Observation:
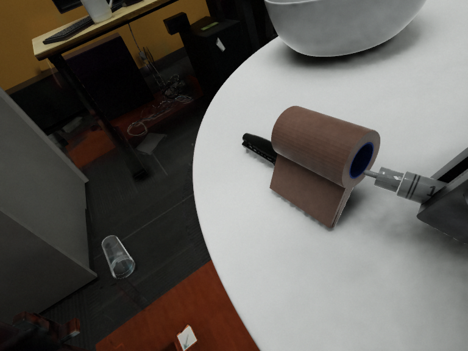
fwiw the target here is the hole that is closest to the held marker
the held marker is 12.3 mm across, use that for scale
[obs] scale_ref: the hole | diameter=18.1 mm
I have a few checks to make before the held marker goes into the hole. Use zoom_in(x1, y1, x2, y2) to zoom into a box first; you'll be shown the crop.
zoom_in(310, 100, 460, 250)
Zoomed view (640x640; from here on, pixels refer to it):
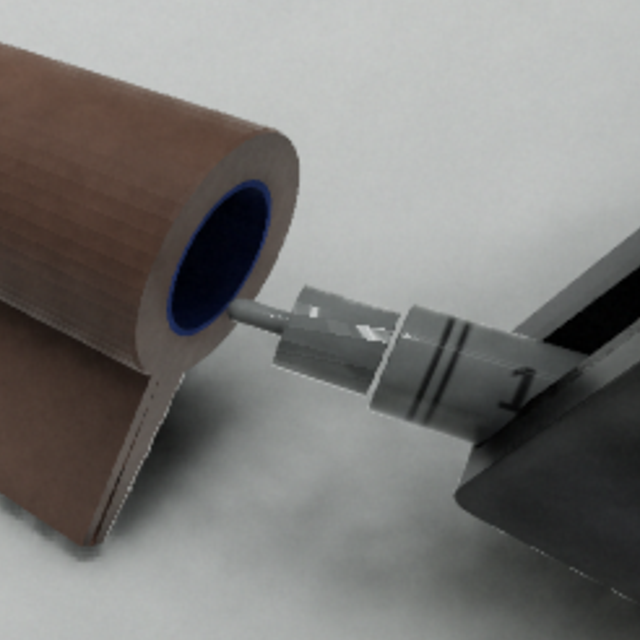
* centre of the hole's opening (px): (220, 260)
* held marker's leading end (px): (227, 306)
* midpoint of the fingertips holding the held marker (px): (582, 474)
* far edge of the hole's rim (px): (247, 272)
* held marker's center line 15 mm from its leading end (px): (372, 351)
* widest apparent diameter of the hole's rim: 159 px
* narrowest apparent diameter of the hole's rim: 63 px
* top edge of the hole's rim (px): (258, 188)
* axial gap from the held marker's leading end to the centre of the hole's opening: 4 mm
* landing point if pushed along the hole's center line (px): (196, 292)
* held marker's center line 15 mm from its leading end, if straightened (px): (359, 364)
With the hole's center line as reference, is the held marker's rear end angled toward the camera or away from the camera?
away
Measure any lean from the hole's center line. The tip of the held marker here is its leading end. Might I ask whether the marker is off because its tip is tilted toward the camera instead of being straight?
Yes
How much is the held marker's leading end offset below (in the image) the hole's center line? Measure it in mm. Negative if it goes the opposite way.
4
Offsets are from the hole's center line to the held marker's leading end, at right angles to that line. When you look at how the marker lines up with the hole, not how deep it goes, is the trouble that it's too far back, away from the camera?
No
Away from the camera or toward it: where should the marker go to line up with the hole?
Away from it
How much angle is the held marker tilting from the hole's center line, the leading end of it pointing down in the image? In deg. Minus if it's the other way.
7
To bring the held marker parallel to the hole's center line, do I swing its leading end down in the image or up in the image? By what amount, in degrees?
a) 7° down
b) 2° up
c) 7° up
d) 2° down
c
